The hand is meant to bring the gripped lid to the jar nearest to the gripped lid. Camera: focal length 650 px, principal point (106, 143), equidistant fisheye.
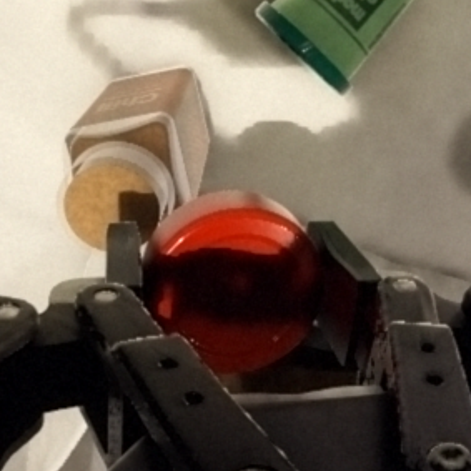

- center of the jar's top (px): (111, 210)
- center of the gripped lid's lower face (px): (226, 272)
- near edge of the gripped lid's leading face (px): (251, 191)
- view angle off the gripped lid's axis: 26°
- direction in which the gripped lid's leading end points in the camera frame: [0.00, -0.21, 0.98]
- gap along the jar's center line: 45 mm
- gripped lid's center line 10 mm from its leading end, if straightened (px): (223, 294)
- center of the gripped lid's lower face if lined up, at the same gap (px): (74, 282)
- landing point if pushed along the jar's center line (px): (235, 198)

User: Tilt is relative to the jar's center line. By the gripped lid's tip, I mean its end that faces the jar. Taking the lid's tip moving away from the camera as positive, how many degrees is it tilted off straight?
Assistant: 12°

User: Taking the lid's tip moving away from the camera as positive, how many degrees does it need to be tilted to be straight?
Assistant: -12°

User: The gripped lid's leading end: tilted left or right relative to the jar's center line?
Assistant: left

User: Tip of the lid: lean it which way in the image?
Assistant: Right

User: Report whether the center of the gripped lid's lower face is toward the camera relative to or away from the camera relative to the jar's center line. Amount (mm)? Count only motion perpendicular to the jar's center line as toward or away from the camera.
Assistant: 18 mm toward

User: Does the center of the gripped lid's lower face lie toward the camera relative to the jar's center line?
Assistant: yes
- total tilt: 16°
